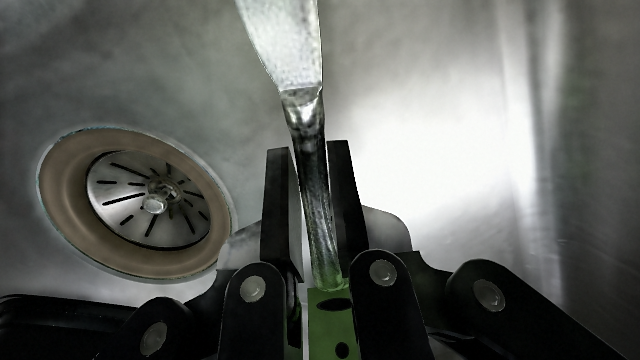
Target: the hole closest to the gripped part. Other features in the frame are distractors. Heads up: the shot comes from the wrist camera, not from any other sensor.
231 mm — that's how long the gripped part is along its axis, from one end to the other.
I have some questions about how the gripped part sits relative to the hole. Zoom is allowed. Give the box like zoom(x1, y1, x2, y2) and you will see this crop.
zoom(280, 230, 410, 360)
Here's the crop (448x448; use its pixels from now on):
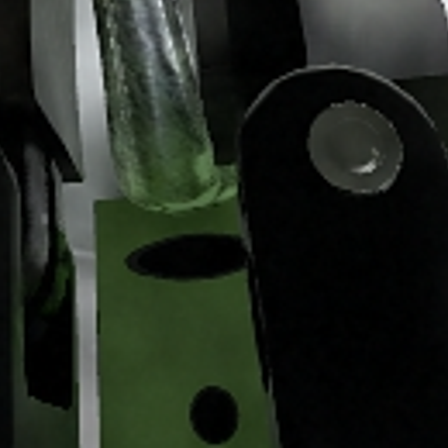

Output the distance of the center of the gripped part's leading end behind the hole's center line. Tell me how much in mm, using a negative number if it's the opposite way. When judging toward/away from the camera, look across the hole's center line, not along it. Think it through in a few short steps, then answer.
Leading end at (186, 208), hole at (198, 256)
Gap along the axis ≈ 15.9 mm
Pushed straight in, it lands at (191, 239)
Its miss has a component of 17.4 px away from the viewer
Scale that way ≈ 5.52 px/mm
Offset = 17.4 / 5.52 = 3.2 mm
So: 3.2

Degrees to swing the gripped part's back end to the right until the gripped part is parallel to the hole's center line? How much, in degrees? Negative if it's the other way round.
1

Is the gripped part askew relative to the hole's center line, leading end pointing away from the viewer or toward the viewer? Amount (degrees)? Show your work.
Leading end at (186, 208)
50 mm back along its center line: (158, 53)
If it were straight, that would be at (165, 70)
The difference has a component of 17.7 px away from the viewer
At about 6.48 px/mm, that's 17.7 / 6.48 = 2.7 mm
Its back end leans asin(2.7 / 50) = 3° that way, so its leading end points toward the viewer
So: 3° toward

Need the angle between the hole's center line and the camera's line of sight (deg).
18

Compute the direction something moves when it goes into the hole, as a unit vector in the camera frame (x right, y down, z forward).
[0.10, 0.70, 0.71]

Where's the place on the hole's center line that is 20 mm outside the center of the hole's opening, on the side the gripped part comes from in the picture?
(192, 217)

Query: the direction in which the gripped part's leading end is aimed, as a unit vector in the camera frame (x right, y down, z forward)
[0.12, 0.73, 0.67]

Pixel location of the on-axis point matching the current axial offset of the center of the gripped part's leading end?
(193, 225)
